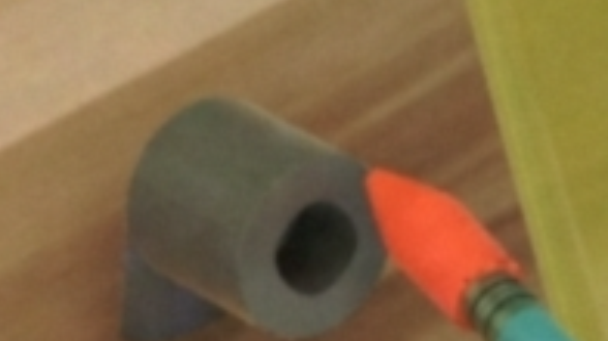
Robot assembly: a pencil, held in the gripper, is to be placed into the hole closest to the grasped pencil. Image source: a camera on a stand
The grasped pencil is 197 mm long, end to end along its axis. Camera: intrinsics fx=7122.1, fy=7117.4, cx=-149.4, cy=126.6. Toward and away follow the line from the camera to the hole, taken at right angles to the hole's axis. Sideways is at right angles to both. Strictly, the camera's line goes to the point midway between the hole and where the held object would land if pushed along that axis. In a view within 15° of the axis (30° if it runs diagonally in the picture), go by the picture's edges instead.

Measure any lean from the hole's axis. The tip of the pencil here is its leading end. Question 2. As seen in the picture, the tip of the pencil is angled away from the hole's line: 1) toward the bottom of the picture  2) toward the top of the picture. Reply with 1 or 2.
2
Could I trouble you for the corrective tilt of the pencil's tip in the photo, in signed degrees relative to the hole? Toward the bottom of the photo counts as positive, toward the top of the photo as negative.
+14°
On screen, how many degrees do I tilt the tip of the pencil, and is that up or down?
14°, down
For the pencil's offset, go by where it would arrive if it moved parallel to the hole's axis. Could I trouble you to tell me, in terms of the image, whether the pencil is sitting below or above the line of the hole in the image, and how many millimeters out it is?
Above, 10 mm
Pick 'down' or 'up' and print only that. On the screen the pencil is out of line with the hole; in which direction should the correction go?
down
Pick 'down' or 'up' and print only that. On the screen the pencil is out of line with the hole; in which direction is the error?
up
